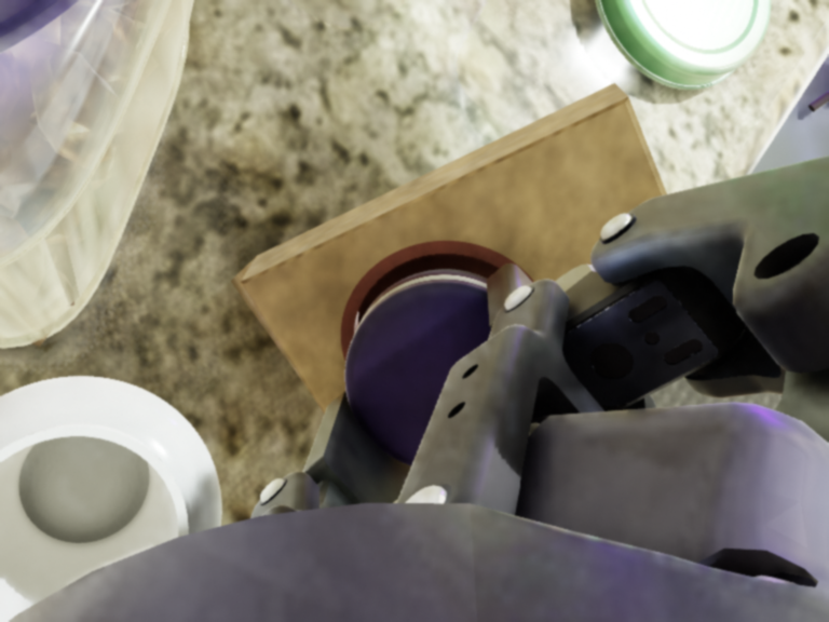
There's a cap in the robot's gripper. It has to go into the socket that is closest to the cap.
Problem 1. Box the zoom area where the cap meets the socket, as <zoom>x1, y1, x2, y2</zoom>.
<zoom>220, 170, 610, 560</zoom>
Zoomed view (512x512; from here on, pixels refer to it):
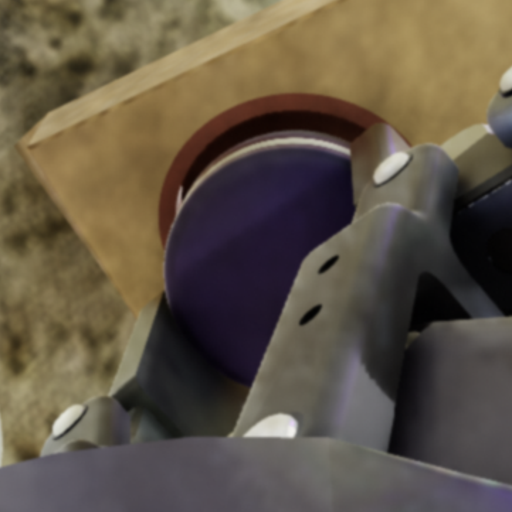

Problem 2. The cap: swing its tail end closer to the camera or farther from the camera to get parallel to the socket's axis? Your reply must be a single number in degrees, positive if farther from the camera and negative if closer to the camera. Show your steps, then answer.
If it were straight, the cap would be seen about 28° from end-on
It's seen about 18° from end-on
Its tail end leans 28 - 18 = 10° closer to the camera, so its leading end points farther from the camera
So: 10

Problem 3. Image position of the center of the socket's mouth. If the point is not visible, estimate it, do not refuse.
(297, 224)

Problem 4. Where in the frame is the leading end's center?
(296, 248)

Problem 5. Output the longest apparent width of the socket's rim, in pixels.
245

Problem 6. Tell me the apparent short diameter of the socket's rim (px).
217

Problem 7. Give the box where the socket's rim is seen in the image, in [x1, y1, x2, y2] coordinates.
[175, 110, 420, 328]

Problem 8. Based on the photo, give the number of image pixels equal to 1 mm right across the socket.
5.8

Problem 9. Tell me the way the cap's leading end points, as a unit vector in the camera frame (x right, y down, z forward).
[0.06, -0.26, 0.96]

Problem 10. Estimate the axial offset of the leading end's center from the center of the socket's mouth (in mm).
9.4

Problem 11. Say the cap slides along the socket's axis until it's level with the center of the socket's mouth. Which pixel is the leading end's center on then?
(297, 222)

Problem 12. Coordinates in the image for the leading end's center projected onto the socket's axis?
(296, 250)

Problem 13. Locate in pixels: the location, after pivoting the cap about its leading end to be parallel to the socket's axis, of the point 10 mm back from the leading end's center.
(294, 279)
